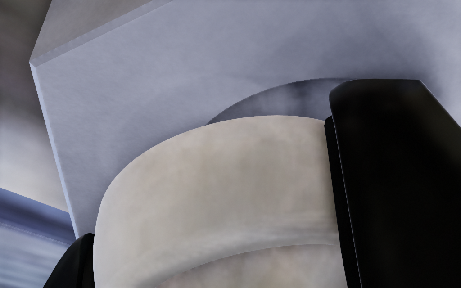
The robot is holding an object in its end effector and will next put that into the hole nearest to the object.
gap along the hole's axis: 6 mm
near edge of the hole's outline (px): (302, 80)
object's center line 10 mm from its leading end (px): (254, 264)
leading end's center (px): (242, 201)
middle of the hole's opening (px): (310, 184)
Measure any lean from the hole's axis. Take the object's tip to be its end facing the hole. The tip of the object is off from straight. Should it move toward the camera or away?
away
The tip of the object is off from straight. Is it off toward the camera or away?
toward
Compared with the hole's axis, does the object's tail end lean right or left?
right
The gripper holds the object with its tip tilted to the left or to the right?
The tip is tilted to the left.
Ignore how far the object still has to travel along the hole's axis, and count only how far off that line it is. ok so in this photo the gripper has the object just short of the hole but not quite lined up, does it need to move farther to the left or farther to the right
farther to the right
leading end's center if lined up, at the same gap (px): (316, 212)
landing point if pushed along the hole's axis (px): (239, 172)
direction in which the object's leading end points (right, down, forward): [-0.15, -0.79, 0.59]
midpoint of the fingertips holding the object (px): (246, 220)
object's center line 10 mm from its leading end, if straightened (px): (247, 260)
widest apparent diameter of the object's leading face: 283 px
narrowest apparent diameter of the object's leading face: 145 px
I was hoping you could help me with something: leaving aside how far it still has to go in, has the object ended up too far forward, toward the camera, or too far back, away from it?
forward
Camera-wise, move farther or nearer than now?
Farther
